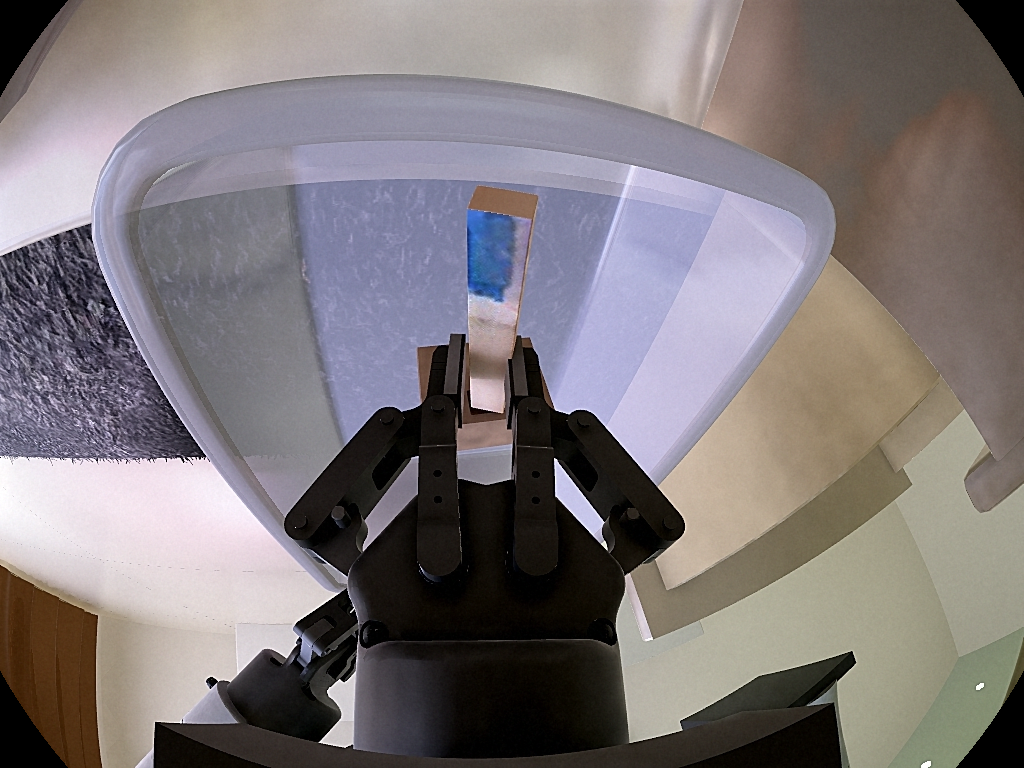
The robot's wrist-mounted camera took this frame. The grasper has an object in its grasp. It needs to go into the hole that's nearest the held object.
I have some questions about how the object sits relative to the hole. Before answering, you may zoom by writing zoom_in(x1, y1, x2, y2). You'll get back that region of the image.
zoom_in(430, 280, 580, 430)
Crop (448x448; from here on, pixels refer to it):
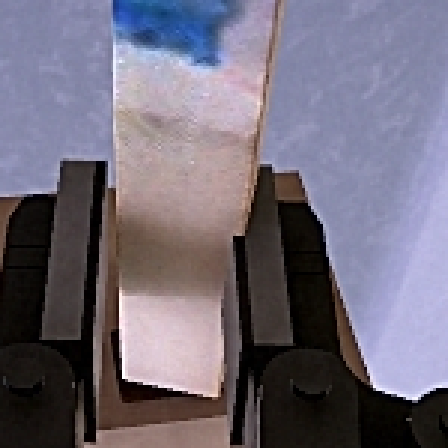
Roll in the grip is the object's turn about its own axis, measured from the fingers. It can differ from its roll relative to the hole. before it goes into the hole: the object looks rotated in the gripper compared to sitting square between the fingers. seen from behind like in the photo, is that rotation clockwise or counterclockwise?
clockwise
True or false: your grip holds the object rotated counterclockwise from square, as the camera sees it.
False
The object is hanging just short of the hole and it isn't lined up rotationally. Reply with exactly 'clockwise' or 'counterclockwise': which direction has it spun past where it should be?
clockwise
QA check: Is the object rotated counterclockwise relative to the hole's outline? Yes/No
No
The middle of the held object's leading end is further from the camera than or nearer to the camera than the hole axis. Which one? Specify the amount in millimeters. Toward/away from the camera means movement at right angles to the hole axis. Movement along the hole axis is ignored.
2.9 mm nearer
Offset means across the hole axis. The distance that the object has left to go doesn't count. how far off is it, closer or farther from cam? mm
closer, 2.9 mm
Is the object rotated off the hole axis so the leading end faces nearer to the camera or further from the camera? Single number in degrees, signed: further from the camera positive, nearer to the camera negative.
+14
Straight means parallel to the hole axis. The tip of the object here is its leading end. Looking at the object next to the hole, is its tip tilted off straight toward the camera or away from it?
Its tip is tilted off away from the camera.
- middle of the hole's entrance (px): (177, 359)
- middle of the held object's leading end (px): (176, 361)
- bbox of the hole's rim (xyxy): [108, 317, 248, 403]
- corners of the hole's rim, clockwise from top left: (108, 330), (229, 317), (248, 388), (121, 403)
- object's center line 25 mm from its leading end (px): (181, 298)
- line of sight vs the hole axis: 39 deg
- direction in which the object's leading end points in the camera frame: [-0.08, 0.45, 0.89]
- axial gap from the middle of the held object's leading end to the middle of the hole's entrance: 2.9 mm
